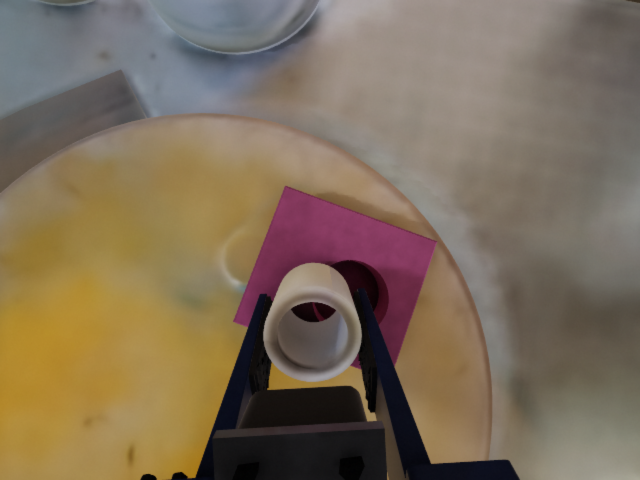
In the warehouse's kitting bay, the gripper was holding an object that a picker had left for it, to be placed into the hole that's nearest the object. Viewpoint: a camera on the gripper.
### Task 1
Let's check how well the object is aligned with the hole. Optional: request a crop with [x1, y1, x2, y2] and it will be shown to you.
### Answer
[200, 170, 420, 390]
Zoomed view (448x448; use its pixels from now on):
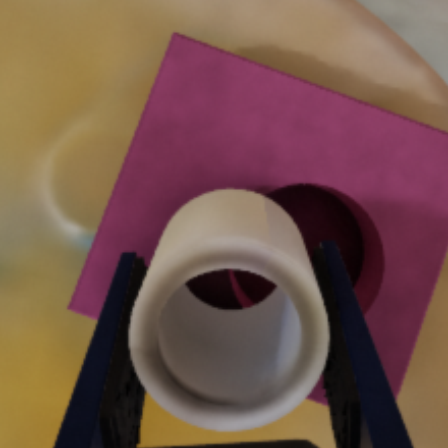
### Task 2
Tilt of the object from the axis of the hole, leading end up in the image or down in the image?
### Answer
Up
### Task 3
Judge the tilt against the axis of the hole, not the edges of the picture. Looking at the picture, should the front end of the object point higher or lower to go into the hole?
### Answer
lower
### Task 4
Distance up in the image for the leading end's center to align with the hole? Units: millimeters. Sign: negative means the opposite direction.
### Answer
-1.1
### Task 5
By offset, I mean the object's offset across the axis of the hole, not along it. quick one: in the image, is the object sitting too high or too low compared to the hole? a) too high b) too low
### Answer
a
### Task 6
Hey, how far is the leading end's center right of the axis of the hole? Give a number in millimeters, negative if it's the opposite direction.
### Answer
-22.0
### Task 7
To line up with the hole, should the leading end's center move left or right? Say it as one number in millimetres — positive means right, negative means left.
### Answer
22.0
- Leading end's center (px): (231, 259)
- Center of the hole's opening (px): (306, 261)
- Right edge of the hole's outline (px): (384, 261)
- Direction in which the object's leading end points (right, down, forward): [-0.01, -0.16, 0.99]
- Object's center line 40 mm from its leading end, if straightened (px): (230, 282)
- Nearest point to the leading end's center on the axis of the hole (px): (308, 263)
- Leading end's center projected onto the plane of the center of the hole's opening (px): (231, 257)
